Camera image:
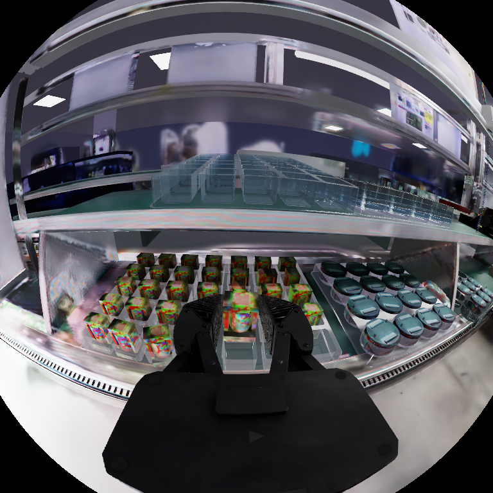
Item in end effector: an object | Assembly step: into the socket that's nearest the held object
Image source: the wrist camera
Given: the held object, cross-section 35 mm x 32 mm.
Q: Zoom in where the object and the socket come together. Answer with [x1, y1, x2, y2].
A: [180, 280, 280, 380]
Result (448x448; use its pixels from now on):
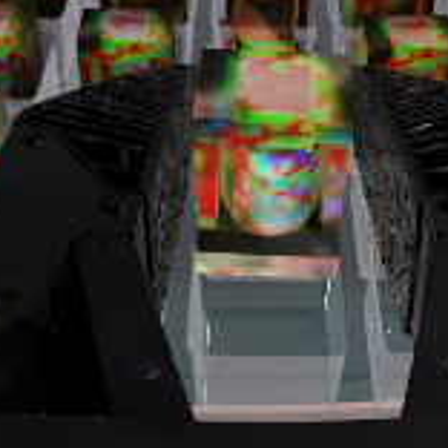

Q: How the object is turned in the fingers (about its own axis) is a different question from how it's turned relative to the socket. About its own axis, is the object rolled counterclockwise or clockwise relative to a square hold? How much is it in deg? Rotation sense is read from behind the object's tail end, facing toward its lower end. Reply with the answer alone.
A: 2.4° clockwise

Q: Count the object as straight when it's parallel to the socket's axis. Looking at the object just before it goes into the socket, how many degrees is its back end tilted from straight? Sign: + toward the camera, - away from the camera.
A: +8.0°

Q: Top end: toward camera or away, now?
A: toward

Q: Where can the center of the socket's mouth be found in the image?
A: [267, 294]

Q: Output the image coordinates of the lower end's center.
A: [268, 226]

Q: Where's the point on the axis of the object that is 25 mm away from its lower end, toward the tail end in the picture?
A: [270, 165]

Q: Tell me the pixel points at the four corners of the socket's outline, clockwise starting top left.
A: [194, 236], [339, 238], [350, 354], [186, 353]

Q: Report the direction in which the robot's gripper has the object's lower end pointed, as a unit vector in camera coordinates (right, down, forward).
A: [-0.05, 0.85, 0.52]

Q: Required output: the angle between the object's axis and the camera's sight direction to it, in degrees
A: 34.2

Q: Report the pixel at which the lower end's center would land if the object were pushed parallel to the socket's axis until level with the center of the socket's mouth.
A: [266, 287]

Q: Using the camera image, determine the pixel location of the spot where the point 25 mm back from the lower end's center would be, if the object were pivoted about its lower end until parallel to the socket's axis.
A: [271, 154]
